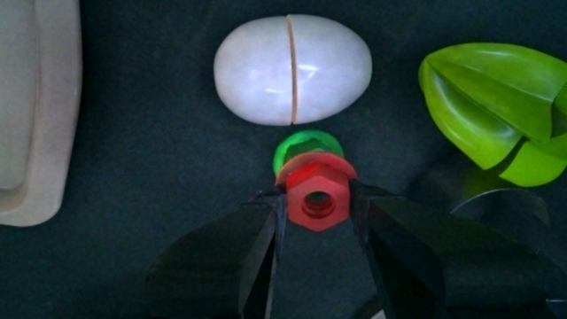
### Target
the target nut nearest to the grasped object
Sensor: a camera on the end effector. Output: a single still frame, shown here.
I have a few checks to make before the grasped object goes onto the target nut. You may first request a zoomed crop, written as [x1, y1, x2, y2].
[250, 120, 390, 260]
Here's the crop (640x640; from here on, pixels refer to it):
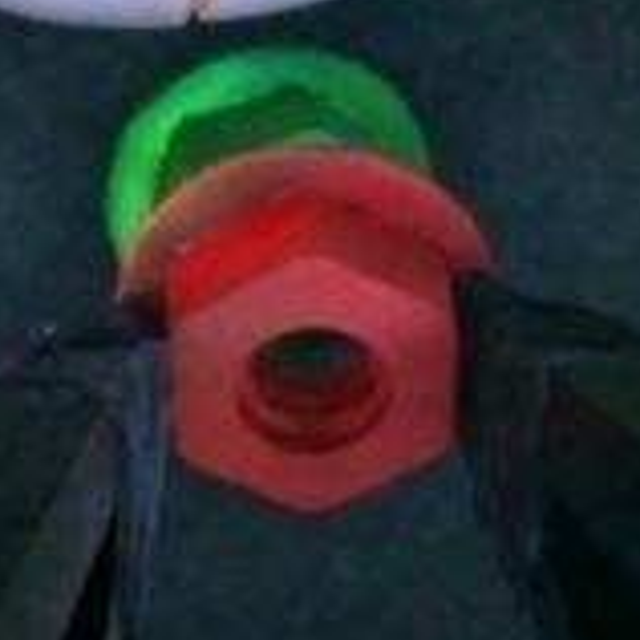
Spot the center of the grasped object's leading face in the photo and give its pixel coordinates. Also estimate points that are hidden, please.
(304, 305)
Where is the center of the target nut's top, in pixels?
(286, 255)
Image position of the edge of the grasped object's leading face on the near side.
(253, 145)
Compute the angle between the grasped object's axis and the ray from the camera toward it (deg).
34.1 deg
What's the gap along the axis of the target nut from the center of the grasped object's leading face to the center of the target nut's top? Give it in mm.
12 mm
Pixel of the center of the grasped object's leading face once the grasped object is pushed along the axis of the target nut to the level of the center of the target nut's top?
(283, 239)
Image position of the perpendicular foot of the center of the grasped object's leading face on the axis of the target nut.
(307, 321)
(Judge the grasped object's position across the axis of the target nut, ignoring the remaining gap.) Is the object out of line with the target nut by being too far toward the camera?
Yes
